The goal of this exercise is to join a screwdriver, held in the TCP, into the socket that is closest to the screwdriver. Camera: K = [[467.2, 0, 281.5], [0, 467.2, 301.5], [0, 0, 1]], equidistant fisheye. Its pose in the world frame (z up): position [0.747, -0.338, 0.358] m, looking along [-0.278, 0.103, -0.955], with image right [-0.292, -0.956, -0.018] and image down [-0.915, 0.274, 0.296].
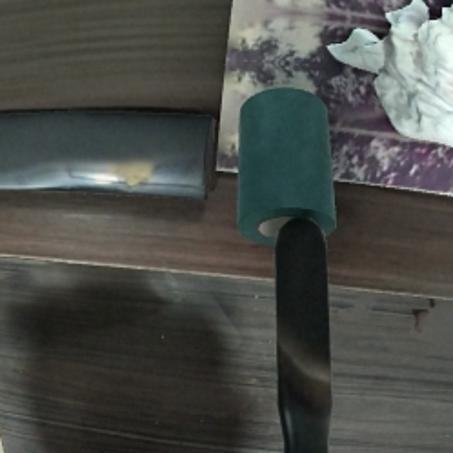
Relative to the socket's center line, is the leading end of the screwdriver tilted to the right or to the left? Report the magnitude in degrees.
0°

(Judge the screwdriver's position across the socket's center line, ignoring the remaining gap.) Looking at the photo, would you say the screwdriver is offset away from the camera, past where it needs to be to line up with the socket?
No

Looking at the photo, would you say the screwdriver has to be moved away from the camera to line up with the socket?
Yes
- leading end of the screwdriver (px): (299, 219)

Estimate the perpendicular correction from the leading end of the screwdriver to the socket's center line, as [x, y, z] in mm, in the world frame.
[-2.9, 5.7, -7.1]

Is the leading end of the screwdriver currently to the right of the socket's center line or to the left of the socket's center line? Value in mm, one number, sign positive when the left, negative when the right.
-5

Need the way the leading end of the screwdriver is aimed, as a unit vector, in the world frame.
[0.85, -0.23, -0.48]

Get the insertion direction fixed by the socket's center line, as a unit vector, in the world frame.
[0.83, -0.22, -0.51]
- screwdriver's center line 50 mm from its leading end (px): (303, 361)

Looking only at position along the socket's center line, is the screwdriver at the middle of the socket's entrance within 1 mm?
yes

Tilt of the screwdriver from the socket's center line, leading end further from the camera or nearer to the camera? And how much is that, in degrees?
nearer, 2°

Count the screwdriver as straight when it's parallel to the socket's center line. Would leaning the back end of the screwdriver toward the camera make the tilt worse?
No
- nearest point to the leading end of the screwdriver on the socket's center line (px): (286, 228)
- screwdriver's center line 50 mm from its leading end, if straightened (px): (304, 361)
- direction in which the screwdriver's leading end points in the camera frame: [-0.02, -0.98, 0.20]
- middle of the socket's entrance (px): (286, 228)
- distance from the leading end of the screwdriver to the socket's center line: 10 mm
